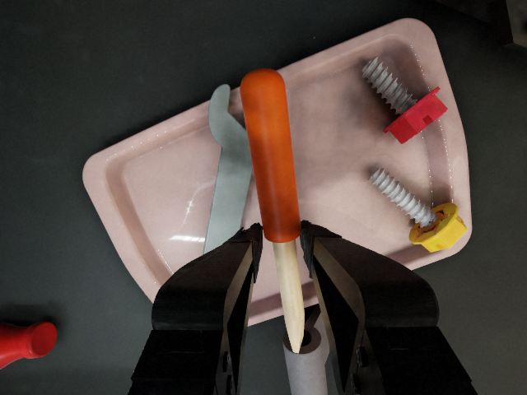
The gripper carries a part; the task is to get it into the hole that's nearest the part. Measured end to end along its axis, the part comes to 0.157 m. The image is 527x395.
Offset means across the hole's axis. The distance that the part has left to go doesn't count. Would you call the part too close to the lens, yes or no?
Yes

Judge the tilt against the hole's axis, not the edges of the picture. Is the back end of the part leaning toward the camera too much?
Yes

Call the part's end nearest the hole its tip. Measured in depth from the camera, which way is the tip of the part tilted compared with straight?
Away from the camera

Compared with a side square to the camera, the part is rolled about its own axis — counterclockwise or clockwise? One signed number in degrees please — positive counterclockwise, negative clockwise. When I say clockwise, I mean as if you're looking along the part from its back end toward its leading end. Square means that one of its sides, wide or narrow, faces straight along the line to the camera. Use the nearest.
-21

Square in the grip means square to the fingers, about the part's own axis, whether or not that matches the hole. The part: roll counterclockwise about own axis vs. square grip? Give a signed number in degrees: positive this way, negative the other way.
-20

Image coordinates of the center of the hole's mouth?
(301, 337)

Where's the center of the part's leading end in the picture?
(298, 344)

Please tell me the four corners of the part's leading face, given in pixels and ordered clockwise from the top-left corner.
(298, 335), (303, 336), (298, 354), (292, 352)

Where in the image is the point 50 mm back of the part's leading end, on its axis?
(289, 277)

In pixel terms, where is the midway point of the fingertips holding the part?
(281, 227)

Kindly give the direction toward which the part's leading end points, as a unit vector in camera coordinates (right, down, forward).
[0.15, 0.93, 0.34]

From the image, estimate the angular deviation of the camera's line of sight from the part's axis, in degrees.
41°

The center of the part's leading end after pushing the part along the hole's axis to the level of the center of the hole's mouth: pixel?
(299, 349)

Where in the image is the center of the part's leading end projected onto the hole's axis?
(301, 333)
